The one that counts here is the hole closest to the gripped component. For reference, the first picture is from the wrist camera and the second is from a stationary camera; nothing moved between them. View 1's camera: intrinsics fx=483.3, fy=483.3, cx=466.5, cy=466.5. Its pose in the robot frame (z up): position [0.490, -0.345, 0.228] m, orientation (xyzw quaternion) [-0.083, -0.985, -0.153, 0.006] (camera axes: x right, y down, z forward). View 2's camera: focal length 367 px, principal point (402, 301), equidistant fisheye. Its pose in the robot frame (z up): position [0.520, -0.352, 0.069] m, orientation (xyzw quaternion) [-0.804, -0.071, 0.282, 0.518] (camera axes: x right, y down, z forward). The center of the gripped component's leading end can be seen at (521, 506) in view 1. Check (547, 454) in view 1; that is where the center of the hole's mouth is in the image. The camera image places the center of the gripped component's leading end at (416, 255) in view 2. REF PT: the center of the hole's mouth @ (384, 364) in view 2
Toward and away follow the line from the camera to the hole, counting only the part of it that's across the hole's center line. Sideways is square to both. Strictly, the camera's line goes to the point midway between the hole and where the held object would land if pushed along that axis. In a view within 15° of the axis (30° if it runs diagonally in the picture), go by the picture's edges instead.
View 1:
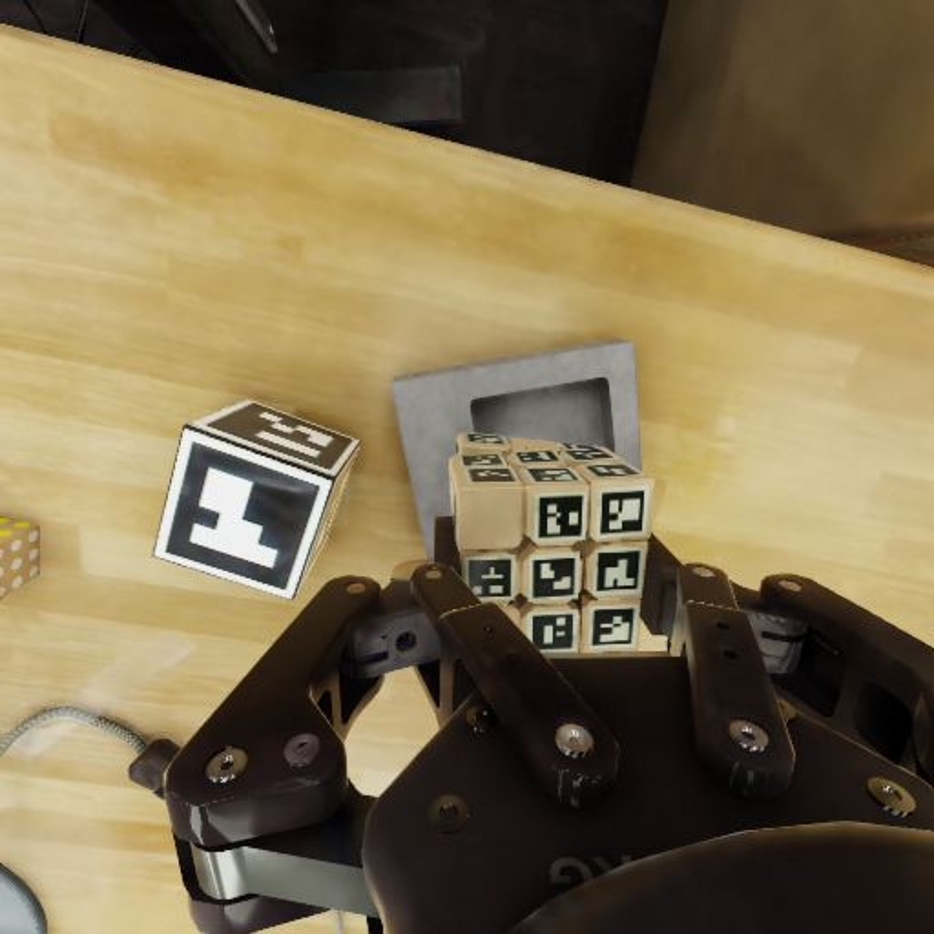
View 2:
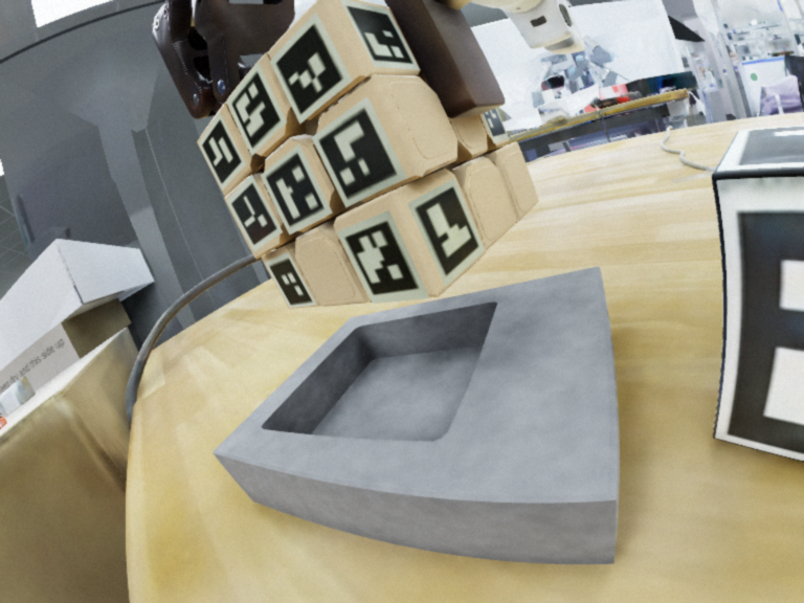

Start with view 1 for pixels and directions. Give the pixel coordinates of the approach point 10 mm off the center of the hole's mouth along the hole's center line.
(551, 461)
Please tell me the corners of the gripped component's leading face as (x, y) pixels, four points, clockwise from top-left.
(457, 431), (603, 445), (578, 574), (443, 564)
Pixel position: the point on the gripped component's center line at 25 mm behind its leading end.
(531, 532)
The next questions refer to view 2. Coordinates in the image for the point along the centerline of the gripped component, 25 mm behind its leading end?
(378, 169)
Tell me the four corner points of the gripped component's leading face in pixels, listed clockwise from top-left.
(285, 312), (405, 235), (546, 201), (440, 302)
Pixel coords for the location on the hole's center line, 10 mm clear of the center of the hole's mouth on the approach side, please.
(370, 335)
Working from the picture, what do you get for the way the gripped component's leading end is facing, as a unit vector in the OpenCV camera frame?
[0.39, 0.87, 0.31]
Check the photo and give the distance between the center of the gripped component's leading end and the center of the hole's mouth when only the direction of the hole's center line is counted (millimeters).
25.7
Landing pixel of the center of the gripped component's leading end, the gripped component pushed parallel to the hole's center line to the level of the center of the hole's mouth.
(448, 336)
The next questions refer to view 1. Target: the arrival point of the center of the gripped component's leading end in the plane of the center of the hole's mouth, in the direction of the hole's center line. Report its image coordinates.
(513, 484)
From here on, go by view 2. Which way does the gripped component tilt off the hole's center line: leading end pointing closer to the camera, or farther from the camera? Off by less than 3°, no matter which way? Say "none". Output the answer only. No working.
none
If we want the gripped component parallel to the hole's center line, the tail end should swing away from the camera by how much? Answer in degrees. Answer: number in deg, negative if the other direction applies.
0
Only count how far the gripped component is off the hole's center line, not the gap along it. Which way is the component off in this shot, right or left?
It's off to the right.
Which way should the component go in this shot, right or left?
It should go left.
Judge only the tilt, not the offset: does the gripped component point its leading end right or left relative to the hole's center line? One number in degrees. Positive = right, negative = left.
1
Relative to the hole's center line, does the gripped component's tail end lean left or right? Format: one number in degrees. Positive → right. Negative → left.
-1
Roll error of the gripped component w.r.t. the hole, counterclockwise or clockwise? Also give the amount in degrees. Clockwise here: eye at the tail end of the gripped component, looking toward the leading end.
15° clockwise
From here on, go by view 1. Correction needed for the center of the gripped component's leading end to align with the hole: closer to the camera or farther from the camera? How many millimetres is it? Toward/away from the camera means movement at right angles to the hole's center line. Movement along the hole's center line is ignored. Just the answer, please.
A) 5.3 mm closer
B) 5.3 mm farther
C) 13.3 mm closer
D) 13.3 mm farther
A
